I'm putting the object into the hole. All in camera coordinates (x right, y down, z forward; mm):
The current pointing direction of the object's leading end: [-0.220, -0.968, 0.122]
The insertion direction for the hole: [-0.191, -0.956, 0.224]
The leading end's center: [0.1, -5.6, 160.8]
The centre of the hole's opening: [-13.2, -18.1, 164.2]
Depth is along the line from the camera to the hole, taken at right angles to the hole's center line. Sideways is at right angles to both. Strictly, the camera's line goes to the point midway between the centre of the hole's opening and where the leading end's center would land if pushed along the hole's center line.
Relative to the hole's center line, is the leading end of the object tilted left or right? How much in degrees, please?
2° left

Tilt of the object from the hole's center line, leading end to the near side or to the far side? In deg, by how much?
6° to the near side

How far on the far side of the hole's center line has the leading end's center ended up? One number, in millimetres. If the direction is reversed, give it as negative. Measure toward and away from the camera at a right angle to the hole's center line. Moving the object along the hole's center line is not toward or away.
-0.2

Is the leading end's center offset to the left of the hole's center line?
no
